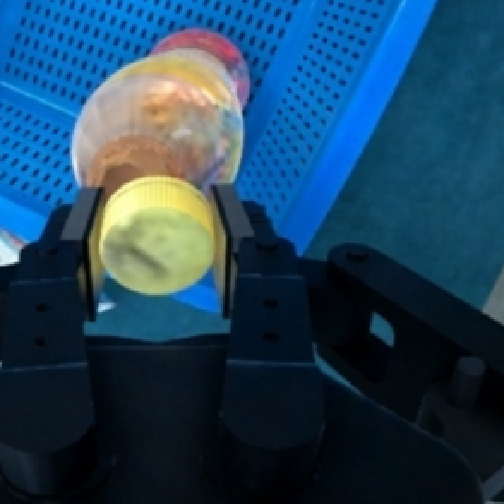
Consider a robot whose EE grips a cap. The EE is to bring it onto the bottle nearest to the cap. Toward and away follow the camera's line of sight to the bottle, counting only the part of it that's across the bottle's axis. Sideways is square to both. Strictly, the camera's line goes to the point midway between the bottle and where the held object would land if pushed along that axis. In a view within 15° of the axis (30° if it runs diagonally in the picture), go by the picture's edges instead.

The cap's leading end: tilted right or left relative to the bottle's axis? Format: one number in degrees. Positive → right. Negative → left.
-12
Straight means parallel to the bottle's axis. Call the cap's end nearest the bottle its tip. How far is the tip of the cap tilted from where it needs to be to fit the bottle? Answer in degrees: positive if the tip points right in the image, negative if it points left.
-12°
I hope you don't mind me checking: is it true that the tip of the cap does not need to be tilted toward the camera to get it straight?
Yes
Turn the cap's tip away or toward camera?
away
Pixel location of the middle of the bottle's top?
[127, 198]
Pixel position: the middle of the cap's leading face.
[157, 223]
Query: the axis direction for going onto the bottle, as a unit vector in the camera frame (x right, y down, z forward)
[0.16, -0.34, 0.93]
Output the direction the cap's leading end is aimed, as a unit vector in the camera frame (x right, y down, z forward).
[-0.01, -0.50, 0.86]
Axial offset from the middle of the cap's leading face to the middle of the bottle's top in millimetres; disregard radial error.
12 mm
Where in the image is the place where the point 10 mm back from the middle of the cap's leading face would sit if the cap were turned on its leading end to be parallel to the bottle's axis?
[152, 239]
